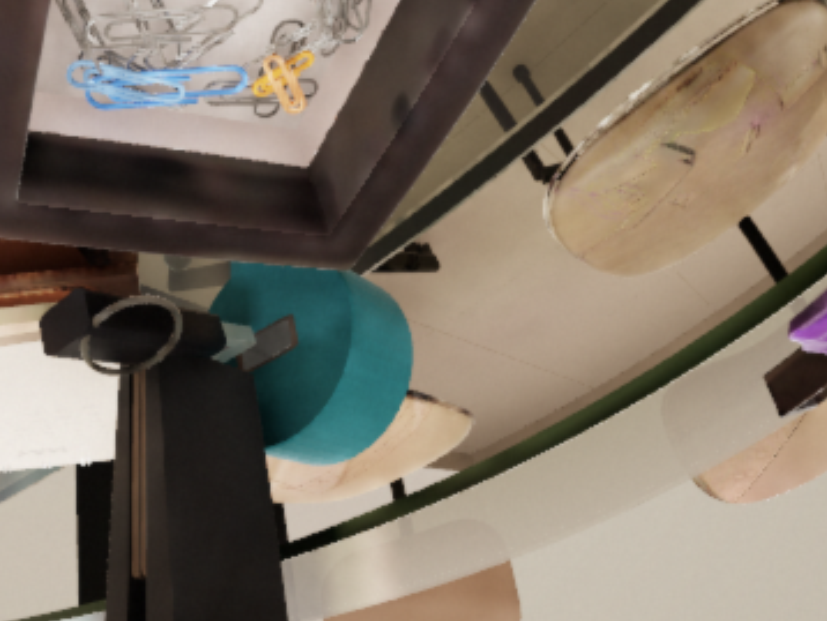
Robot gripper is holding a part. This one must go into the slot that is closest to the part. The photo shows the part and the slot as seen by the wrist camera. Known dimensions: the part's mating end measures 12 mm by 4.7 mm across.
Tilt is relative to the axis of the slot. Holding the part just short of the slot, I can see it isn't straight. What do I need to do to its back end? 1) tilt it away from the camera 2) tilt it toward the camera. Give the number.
1
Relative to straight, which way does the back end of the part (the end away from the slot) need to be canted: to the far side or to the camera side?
Far side
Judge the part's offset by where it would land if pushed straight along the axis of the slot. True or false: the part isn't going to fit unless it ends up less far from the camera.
True
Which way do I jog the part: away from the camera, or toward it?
toward
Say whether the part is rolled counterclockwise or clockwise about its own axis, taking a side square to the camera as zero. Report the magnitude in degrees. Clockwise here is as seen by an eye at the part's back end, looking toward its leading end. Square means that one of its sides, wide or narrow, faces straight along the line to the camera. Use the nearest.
counterclockwise, 31°
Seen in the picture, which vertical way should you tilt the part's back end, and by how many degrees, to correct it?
Up, 9°
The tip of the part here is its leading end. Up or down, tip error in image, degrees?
Up 9°
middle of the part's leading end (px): (233, 346)
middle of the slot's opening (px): (265, 345)
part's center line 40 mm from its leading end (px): (93, 327)
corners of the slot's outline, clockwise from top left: (240, 344), (287, 317), (292, 346), (244, 371)
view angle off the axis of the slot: 45°
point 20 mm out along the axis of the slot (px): (201, 320)
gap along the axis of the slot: 6 mm
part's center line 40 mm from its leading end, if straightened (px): (87, 288)
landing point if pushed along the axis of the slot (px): (252, 353)
